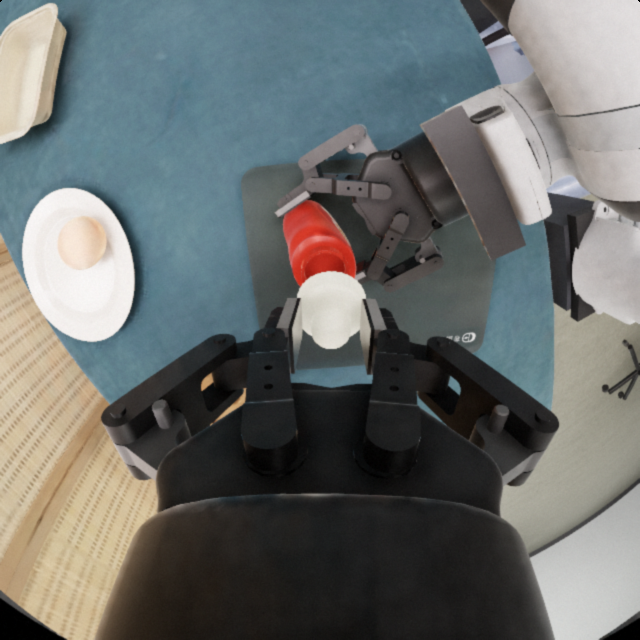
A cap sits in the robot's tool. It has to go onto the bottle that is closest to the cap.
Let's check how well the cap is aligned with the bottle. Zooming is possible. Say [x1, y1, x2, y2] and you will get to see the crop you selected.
[220, 210, 380, 370]
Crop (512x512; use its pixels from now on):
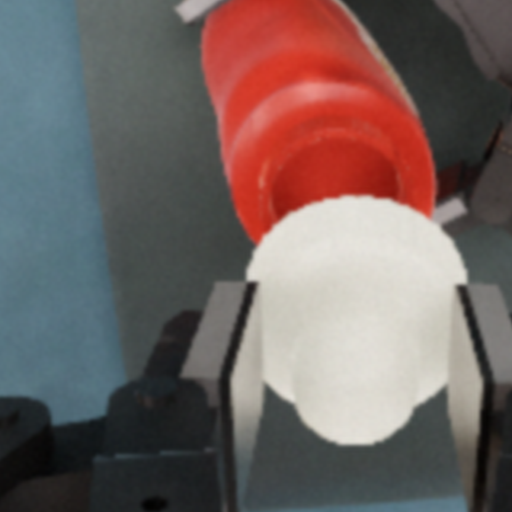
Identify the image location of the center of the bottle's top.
(337, 204)
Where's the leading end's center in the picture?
(356, 291)
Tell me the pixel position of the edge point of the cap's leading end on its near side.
(333, 196)
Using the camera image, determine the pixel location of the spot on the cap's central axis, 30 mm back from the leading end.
(354, 405)
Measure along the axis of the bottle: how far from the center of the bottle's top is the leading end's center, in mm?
21.9 mm
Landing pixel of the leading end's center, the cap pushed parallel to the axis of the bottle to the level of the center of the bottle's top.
(347, 249)
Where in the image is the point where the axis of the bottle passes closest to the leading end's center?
(345, 241)
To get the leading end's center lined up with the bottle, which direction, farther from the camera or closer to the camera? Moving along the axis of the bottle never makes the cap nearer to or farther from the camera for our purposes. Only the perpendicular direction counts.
closer
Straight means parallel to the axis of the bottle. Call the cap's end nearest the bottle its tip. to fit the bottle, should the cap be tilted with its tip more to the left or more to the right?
left
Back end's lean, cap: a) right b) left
b
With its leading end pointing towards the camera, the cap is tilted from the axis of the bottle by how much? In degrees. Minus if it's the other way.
12.1
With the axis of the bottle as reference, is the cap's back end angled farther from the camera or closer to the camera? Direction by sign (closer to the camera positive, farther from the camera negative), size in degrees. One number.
-12.1
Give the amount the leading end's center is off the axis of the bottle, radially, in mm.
9.4 mm
